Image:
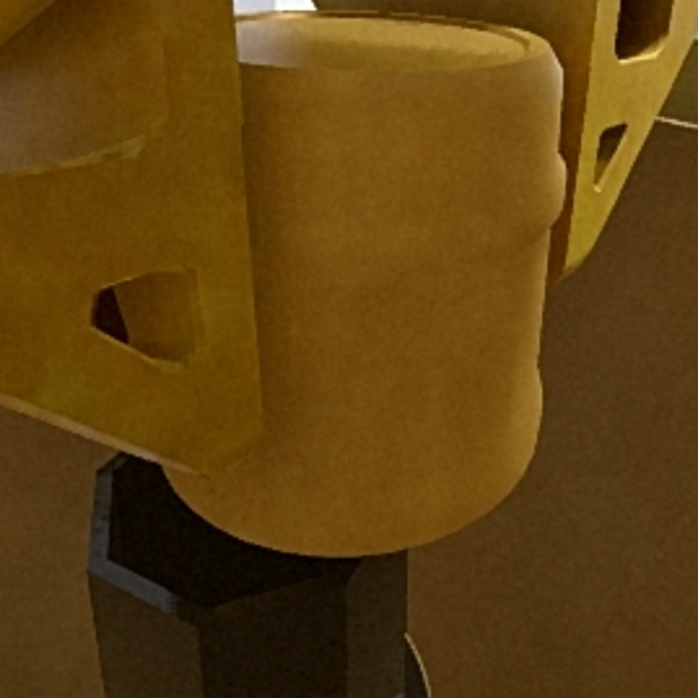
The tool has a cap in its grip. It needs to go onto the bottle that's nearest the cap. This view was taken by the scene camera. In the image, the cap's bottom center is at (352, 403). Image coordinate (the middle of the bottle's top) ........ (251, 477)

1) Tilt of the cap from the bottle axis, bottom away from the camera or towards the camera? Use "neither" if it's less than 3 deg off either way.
neither
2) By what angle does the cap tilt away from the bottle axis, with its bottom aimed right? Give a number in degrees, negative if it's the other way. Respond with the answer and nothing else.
-1
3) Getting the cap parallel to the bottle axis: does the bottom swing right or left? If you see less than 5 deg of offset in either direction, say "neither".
neither
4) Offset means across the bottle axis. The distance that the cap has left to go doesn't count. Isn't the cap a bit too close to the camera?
No
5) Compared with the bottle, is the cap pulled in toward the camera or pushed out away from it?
Pushed out
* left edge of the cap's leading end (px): (158, 418)
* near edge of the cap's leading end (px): (372, 556)
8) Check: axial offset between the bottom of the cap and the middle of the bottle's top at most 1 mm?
no
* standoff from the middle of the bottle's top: 0.006 m
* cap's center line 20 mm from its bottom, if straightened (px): (353, 201)
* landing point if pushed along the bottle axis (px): (352, 458)
